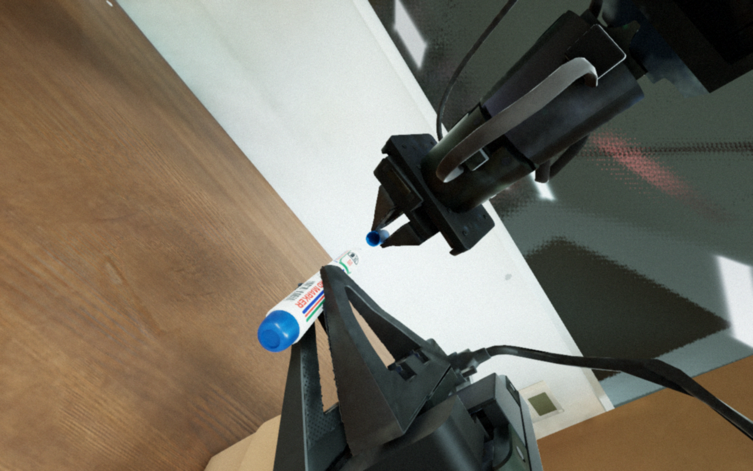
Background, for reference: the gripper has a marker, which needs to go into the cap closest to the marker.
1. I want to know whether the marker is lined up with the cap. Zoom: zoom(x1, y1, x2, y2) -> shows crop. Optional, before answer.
zoom(310, 180, 410, 280)
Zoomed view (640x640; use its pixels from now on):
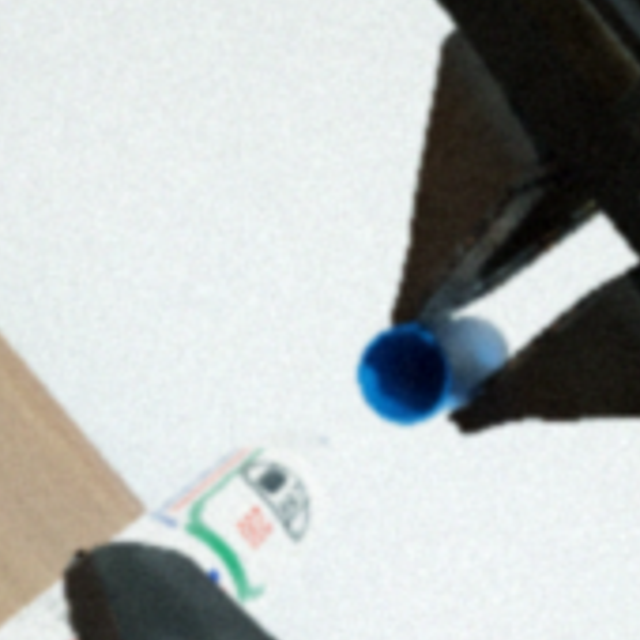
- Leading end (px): [321, 444]
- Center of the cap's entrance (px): [403, 375]
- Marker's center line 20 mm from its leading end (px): [282, 483]
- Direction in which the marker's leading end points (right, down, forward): [0.18, -0.19, 0.97]
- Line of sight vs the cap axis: 19°
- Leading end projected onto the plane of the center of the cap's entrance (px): [383, 422]

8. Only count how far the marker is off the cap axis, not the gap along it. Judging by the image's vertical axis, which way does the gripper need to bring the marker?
Up

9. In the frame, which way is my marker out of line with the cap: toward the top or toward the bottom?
bottom

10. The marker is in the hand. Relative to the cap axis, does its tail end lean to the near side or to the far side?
Near side

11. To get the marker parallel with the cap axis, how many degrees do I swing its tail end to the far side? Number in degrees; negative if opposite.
5

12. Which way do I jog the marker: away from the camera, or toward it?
toward

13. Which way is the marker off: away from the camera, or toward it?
away
